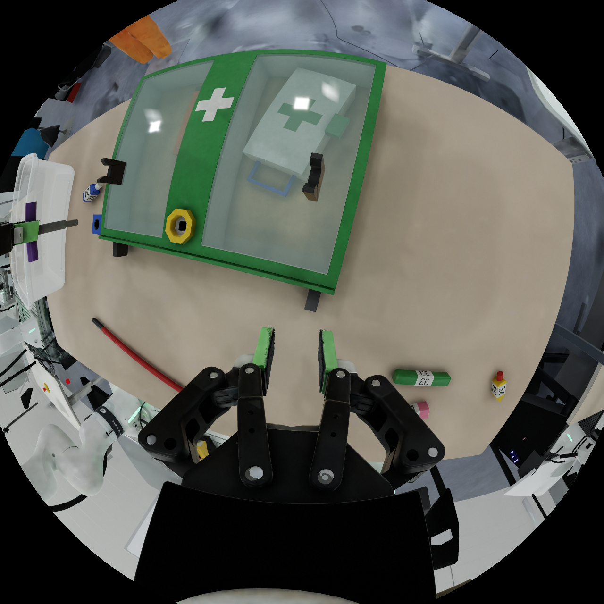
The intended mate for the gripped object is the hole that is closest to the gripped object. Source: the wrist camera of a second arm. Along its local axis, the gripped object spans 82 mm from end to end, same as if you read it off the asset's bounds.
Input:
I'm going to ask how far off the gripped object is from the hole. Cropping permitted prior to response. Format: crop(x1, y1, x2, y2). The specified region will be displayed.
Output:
crop(40, 190, 140, 290)
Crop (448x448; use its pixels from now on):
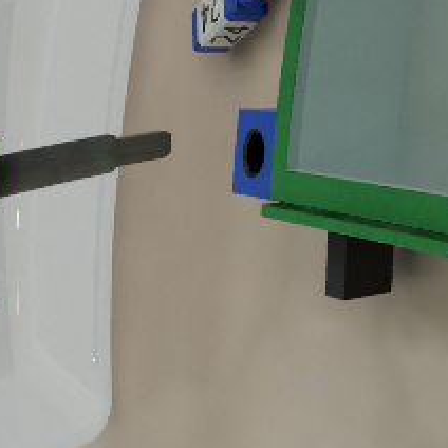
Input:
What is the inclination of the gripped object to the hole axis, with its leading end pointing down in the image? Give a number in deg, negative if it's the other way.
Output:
-4
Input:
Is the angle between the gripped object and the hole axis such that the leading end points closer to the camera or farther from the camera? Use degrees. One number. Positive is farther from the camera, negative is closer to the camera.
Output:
-1
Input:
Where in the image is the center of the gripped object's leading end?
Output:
[167, 142]
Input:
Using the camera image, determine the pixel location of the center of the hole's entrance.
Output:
[253, 153]
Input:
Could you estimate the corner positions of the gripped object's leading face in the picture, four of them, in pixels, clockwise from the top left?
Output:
[163, 130], [172, 131], [171, 154], [163, 153]
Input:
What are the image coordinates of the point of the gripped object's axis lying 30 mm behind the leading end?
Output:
[86, 157]
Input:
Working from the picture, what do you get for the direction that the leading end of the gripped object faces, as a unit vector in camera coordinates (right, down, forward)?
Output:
[0.16, -0.35, 0.92]
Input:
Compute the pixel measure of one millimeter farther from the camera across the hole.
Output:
1.4
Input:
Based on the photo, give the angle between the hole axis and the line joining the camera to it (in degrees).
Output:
60 deg
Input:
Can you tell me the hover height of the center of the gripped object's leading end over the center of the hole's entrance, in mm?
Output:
34.9 mm
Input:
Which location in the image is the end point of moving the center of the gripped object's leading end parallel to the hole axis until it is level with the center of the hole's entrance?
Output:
[254, 136]
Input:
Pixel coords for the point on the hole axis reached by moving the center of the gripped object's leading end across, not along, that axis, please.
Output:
[166, 160]
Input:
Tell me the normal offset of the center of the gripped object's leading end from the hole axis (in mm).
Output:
5.3 mm
